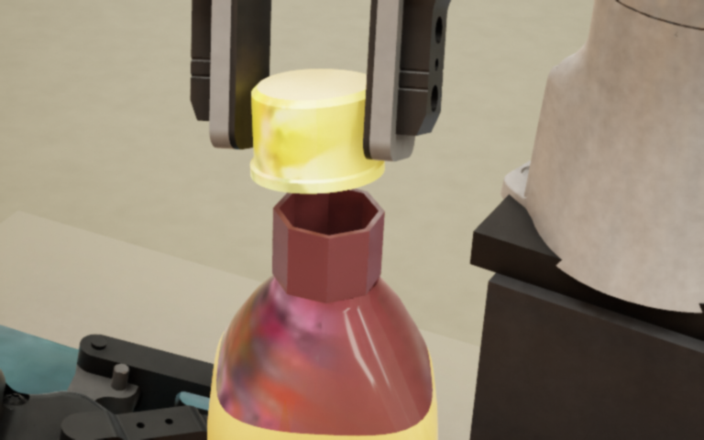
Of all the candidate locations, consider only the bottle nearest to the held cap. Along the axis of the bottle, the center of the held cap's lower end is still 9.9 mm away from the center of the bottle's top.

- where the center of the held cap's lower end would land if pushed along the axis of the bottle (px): (316, 206)
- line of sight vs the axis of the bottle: 59 deg
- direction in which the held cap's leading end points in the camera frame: [0.03, 0.92, 0.38]
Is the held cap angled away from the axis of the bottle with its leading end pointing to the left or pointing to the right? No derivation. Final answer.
right
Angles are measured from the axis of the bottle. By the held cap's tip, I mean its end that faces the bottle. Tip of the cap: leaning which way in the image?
Right
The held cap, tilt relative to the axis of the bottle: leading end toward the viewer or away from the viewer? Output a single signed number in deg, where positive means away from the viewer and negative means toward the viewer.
-9
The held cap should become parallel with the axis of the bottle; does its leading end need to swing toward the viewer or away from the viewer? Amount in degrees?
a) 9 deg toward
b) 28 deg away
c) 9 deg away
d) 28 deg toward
c
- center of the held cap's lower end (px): (317, 172)
